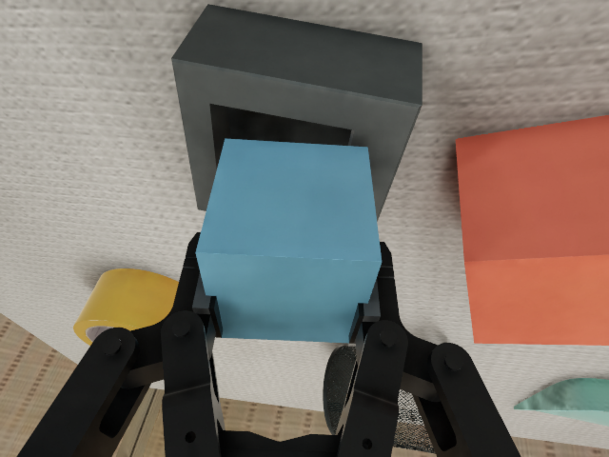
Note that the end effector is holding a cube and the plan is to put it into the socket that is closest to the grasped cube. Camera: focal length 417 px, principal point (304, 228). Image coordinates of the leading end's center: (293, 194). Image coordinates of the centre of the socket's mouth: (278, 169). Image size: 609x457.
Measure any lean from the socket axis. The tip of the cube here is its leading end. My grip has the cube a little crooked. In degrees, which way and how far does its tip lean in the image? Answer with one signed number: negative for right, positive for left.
7°
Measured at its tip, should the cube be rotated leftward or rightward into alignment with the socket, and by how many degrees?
Rightward, 7°
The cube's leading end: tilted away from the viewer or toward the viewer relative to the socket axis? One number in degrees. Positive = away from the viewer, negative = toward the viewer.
+5
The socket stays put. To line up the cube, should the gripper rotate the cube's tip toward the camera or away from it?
Rotate the tip 5° toward the camera.
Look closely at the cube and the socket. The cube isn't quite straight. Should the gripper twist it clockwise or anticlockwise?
clockwise
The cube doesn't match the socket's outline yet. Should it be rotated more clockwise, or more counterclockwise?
It should be rotated more clockwise.
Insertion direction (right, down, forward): [0.17, -0.78, 0.60]
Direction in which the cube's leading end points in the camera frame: [0.02, -0.76, 0.65]
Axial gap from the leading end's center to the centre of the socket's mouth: 12.2 mm
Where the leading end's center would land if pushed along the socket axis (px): (299, 172)
